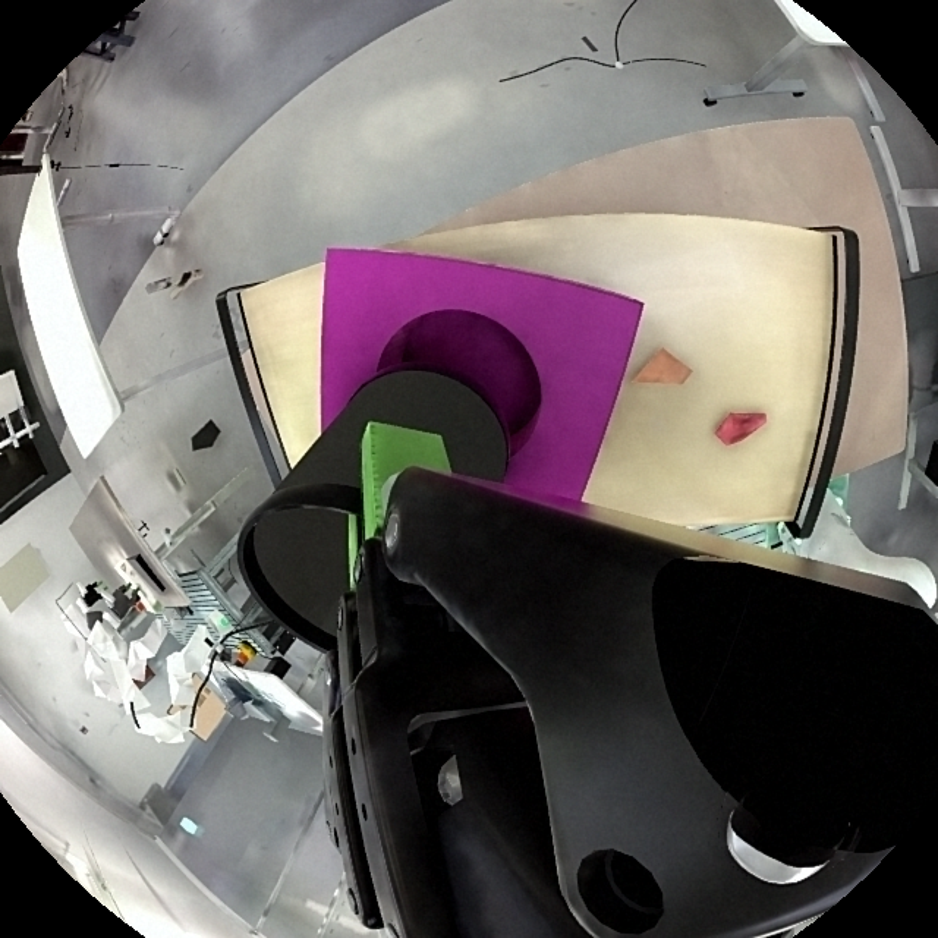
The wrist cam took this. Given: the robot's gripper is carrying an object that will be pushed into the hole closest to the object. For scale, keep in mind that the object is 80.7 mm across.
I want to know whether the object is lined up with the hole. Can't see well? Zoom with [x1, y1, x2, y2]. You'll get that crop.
[200, 100, 630, 530]
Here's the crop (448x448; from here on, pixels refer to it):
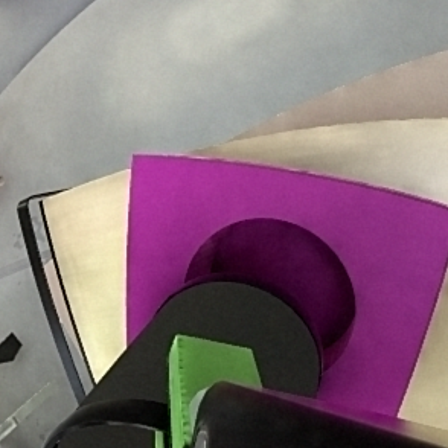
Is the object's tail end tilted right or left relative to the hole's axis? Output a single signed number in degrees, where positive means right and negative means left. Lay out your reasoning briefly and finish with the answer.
Leading end at (234, 355)
10 mm back along its center line: (229, 366)
If it were straight, that would be at (227, 365)
The difference has a component of 2.3 px right
At about 2.15 px/mm, that's 2.3 / 2.15 = 1.1 mm
Its tail end leans asin(1.1 / 10) = 6° that way, so its leading end points left
Answer: 6
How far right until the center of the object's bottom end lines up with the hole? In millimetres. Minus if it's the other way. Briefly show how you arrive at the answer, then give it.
Leading end at (234, 355), hole at (264, 308)
Gap along the axis ≈ 10.2 mm
Pushed straight in, it lands at (241, 346)
Its miss has a component of 24.3 px left
Scale that way ≈ 2.06 px/mm
Offset = 24.3 / 2.06 = 11.8 mm
Answer: 11.8
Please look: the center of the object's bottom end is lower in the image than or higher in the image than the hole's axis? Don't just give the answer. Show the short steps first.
Leading end at (234, 355), hole at (264, 308)
Gap along the axis ≈ 10.2 mm
Pushed straight in, it lands at (241, 346)
Its miss has a component of 40.6 px down in the image
Scale that way ≈ 2.0 px/mm
Offset = 40.6 / 2.0 = 20.3 mm
Answer: lower
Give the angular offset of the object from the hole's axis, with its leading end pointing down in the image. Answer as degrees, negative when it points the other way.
-4
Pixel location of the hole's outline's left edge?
(183, 303)
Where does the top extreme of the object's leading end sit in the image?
(229, 270)
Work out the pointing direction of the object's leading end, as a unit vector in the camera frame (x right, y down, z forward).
[0.13, -0.55, 0.83]
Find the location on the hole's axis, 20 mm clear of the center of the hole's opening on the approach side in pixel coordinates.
(251, 323)
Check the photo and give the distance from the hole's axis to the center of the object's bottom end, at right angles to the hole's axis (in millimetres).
23.5 mm
